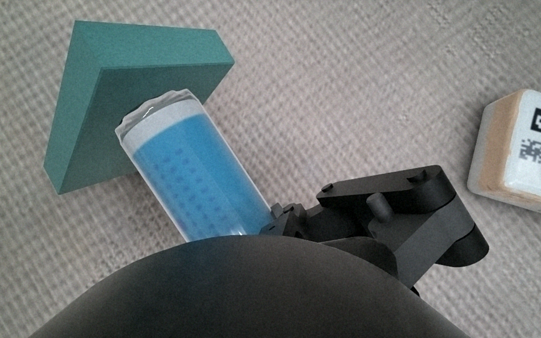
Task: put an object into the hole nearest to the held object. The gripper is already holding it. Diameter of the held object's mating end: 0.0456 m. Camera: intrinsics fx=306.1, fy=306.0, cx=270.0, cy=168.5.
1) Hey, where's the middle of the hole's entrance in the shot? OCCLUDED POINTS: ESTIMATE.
[157, 116]

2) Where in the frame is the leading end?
[154, 112]

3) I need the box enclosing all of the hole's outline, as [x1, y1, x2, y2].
[118, 92, 192, 137]

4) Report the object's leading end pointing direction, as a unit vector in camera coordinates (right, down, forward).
[-0.55, -0.84, -0.04]

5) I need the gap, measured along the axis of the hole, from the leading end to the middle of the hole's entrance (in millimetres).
8.6

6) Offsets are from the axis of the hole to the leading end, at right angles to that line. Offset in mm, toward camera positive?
25.5 mm

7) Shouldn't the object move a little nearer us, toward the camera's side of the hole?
No

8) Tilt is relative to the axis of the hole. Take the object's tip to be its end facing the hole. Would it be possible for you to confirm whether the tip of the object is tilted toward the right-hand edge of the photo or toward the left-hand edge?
It is tilted toward the left-hand edge.

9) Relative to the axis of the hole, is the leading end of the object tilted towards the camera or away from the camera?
towards
